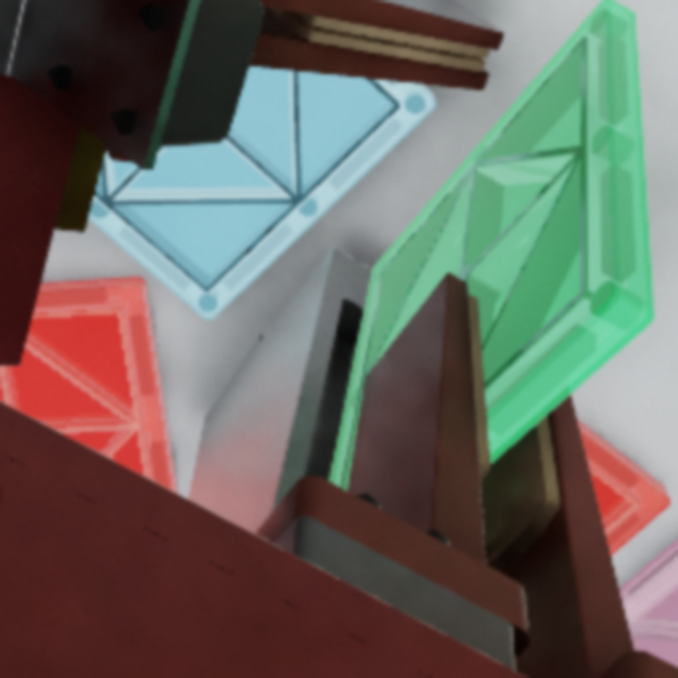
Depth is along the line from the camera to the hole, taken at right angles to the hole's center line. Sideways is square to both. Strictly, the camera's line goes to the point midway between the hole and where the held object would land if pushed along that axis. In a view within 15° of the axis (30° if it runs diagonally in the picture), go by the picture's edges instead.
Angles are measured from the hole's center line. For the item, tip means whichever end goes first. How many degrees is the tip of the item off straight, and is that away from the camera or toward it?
4°, away from the camera

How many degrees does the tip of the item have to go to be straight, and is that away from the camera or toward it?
4°, toward the camera

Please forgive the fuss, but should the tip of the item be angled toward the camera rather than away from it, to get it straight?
Yes

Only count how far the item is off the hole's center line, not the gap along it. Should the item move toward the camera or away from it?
away

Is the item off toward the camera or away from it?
toward
